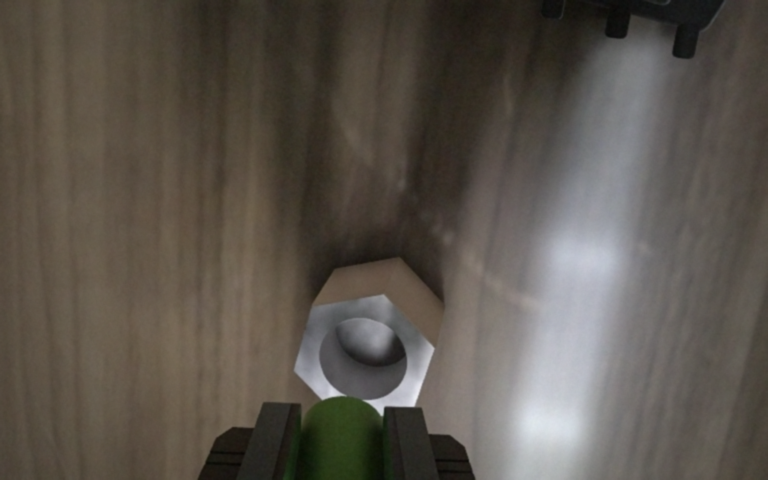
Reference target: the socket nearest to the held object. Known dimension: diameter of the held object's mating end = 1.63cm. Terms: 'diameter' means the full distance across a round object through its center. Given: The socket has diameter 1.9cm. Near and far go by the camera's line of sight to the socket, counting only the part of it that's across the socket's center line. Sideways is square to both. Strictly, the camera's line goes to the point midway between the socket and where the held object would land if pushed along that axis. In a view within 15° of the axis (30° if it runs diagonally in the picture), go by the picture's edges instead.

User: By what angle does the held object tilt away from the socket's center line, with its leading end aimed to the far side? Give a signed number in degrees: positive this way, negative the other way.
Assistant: -4
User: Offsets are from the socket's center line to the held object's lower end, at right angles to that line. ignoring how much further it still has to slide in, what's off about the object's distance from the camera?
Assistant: it's too far
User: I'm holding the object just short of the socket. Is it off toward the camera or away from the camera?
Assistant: It's off away from the camera.
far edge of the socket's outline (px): (348, 396)
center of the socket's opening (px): (362, 359)
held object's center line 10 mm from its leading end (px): (341, 464)
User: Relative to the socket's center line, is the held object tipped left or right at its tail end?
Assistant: right
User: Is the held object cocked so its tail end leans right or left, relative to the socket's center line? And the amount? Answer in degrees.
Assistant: right, 11°
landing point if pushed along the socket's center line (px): (361, 381)
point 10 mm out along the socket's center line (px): (354, 380)
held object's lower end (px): (343, 430)
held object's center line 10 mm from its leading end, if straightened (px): (332, 458)
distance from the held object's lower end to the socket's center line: 5.2 mm
